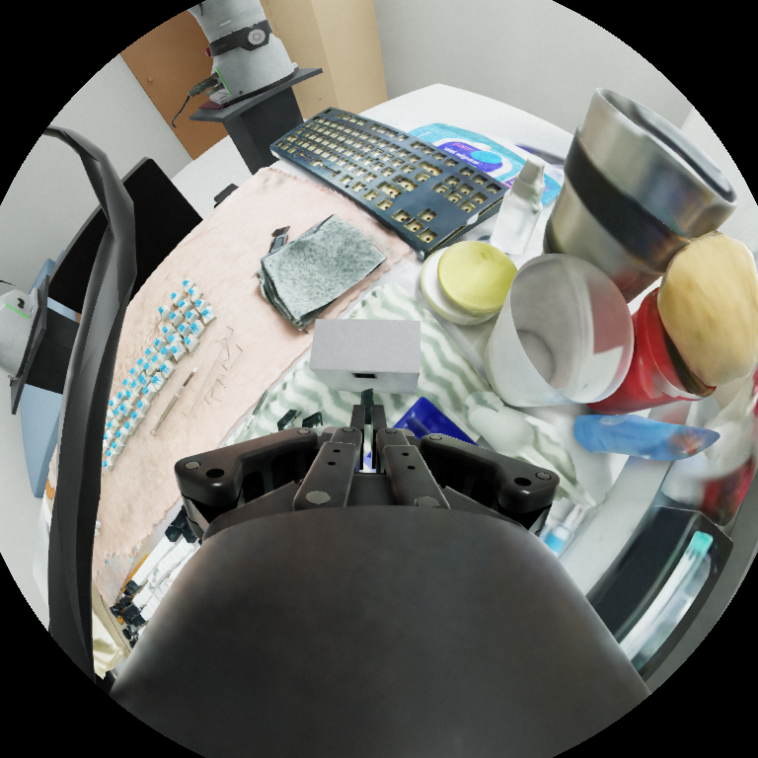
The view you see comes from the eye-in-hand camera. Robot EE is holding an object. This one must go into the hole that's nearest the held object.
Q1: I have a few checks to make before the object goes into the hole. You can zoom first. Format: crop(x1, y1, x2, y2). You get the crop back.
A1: crop(330, 350, 430, 450)
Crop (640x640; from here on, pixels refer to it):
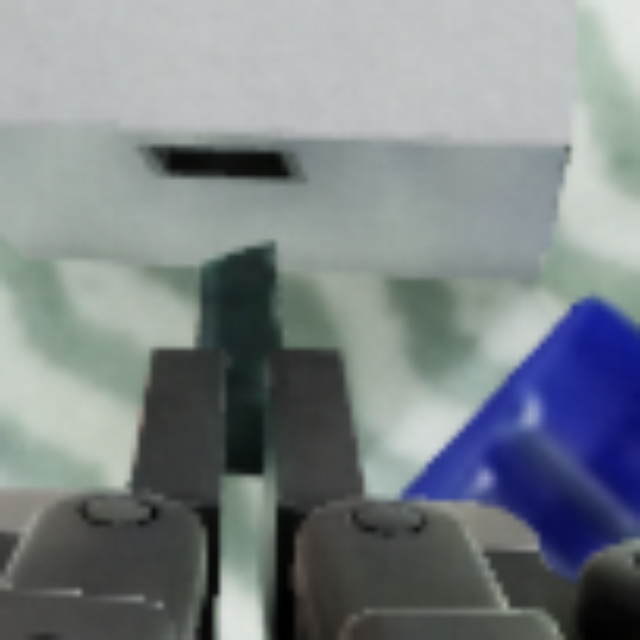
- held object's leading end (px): (254, 253)
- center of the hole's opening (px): (222, 163)
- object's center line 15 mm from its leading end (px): (242, 406)
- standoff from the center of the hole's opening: 8.4 mm
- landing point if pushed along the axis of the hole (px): (260, 165)
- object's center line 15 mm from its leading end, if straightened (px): (243, 415)

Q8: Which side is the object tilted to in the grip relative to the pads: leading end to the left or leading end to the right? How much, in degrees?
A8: right, 2 degrees

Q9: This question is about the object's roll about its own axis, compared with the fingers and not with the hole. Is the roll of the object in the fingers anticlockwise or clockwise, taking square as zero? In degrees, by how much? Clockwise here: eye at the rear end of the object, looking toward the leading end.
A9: Can't tell exactly from this view: probably between 2 degrees clockwise and 31 degrees anticlockwise. I'd look again from closer, or from another side.

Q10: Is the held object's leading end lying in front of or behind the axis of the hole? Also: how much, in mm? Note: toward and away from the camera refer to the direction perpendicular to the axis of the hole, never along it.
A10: Hard to tell from this view: somewhere between 7.0 mm in front and 4.0 mm behind. A closer look or another angle would help.

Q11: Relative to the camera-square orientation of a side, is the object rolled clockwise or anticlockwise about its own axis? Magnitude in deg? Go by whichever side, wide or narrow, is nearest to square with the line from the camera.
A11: Can't tell exactly from this view: probably between 11 degrees clockwise and 21 degrees anticlockwise. A closer look or another angle would help.

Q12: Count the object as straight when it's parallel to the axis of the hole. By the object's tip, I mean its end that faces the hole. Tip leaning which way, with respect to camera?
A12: Away from the camera.

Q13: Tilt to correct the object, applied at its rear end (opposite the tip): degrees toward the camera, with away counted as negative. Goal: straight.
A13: -14°

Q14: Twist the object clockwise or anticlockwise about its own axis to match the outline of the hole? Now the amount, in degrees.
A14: Hard to tell from this view: probably between 23 degrees clockwise and 9 degrees anticlockwise. I'd look again from closer, or from another side.
